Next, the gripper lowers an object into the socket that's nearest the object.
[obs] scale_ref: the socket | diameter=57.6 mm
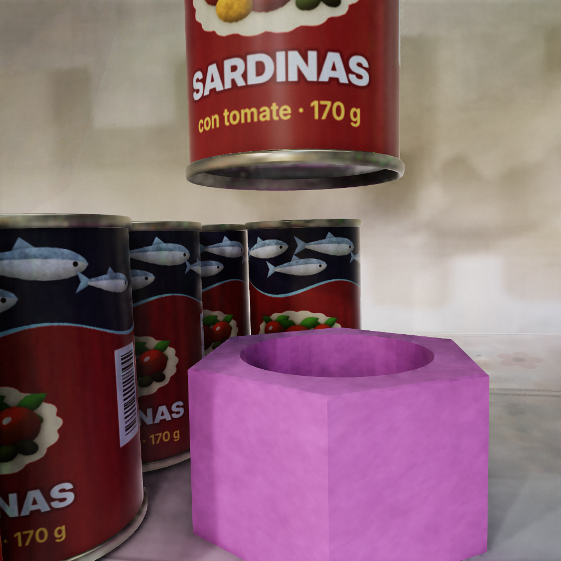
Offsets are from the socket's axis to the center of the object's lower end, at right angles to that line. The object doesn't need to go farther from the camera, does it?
Yes, it does.
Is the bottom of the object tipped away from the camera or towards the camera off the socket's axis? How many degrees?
0.6° away
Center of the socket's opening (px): (335, 351)
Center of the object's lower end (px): (294, 180)
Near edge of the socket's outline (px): (339, 377)
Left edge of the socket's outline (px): (240, 351)
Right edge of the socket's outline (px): (431, 351)
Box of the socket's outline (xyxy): [239, 334, 434, 377]
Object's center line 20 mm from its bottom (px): (293, 100)
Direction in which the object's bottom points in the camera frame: [0.02, 1.00, 0.08]
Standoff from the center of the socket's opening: 49 mm
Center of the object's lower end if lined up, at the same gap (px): (333, 188)
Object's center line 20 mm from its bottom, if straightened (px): (293, 100)
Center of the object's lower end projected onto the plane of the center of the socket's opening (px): (297, 368)
